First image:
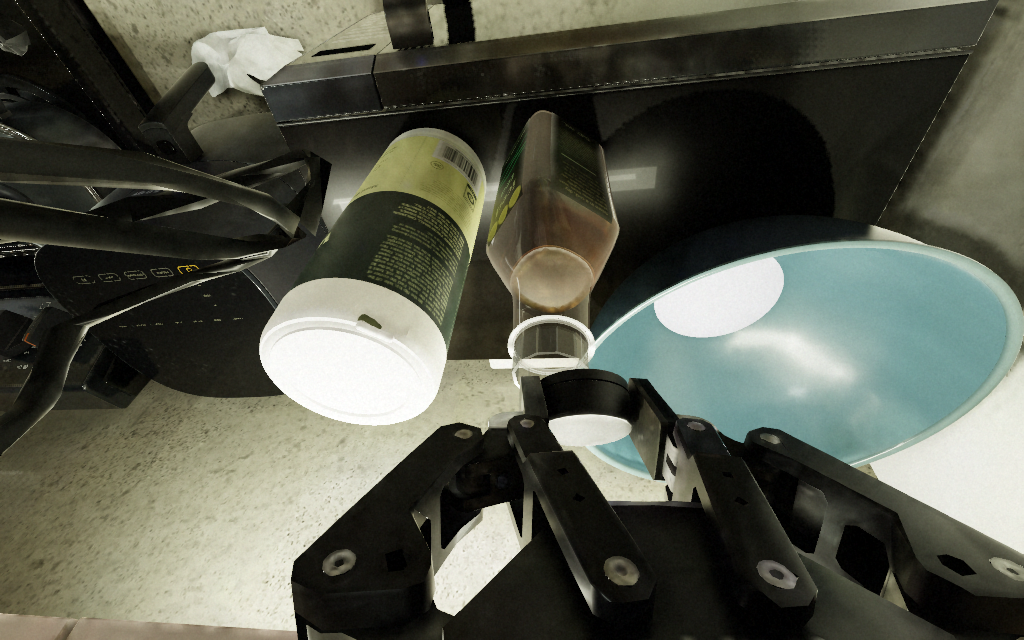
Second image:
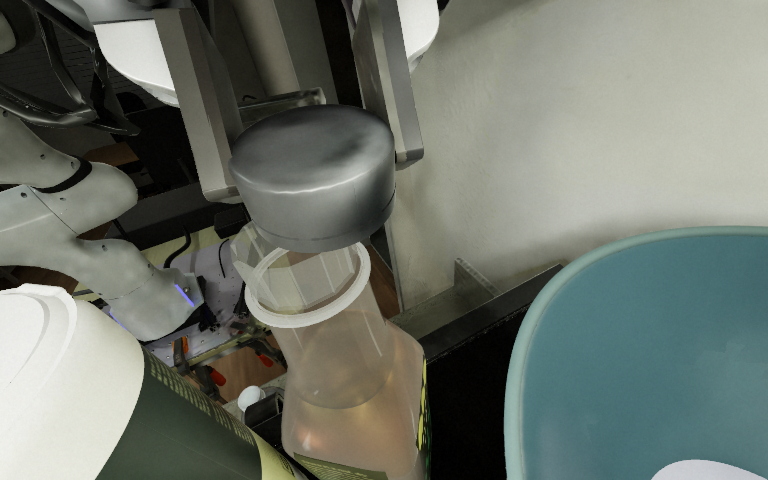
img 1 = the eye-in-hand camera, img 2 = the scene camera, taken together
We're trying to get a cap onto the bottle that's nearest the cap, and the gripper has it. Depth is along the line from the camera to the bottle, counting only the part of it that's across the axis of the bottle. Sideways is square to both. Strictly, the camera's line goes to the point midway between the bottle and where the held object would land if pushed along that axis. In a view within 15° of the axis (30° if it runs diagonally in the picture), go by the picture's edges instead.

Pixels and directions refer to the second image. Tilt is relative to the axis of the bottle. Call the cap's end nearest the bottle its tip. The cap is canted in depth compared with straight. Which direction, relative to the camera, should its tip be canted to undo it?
Toward the camera
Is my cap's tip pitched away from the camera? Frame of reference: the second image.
Yes.
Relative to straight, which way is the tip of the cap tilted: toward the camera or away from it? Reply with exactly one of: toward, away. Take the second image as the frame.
away
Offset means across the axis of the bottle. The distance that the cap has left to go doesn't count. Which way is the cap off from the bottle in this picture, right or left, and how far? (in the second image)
Right, 12.0 mm
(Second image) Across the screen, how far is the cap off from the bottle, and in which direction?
12.0 mm to the right
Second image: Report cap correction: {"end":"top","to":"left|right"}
{"end":"top","to":"left"}
